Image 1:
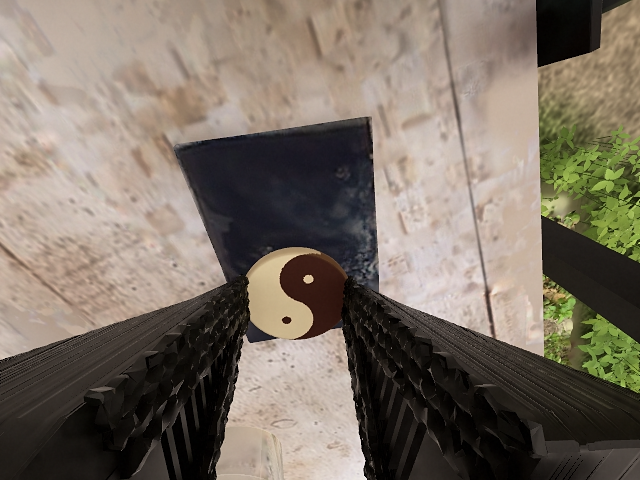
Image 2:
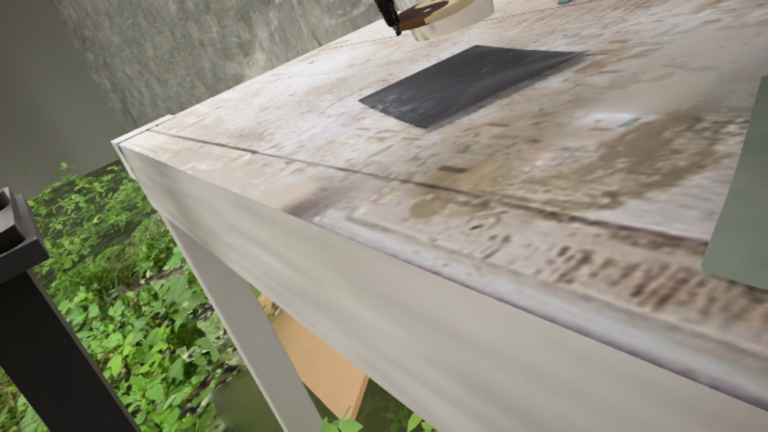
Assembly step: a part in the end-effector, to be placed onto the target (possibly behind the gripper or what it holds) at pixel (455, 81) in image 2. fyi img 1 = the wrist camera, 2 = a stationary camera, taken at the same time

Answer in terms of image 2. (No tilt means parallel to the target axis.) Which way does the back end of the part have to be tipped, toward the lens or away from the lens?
Away from the lens
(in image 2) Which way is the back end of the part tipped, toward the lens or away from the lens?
Toward the lens
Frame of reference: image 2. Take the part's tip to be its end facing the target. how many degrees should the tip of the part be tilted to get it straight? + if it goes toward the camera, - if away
+4°
